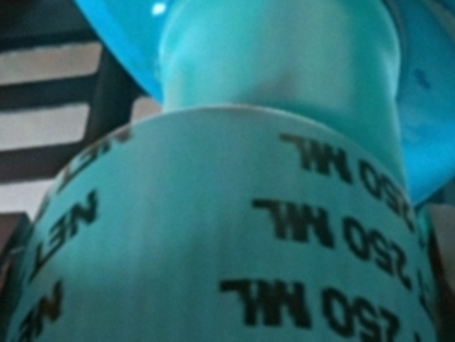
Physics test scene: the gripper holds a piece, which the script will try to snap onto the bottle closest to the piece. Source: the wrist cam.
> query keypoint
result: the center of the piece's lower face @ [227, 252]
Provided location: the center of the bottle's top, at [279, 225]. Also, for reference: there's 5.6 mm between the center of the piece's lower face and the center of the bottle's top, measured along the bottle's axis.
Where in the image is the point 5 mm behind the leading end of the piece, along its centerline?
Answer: [225, 296]
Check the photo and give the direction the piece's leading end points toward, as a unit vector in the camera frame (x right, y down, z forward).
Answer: [-0.02, -0.45, 0.89]
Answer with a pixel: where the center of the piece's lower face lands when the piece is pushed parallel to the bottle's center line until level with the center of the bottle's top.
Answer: [229, 209]
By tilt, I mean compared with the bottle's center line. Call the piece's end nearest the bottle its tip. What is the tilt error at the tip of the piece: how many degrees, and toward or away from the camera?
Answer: 3.7° toward the camera
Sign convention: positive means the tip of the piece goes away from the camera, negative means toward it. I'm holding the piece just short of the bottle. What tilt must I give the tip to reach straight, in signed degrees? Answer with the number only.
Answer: 3.7
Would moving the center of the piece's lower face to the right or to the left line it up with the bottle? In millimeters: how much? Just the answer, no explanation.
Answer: Right, 4.6 mm
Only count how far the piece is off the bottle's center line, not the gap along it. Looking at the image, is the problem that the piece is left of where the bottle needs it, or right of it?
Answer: It's left of it.
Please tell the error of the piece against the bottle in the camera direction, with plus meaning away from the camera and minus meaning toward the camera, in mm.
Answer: -1.6 mm
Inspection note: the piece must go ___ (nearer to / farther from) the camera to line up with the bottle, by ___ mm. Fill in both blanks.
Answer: Farther from, 1.6 mm
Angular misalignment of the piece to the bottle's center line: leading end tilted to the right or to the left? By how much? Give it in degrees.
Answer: Left, 1.1 degrees
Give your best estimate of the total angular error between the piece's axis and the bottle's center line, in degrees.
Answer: 3.8 degrees
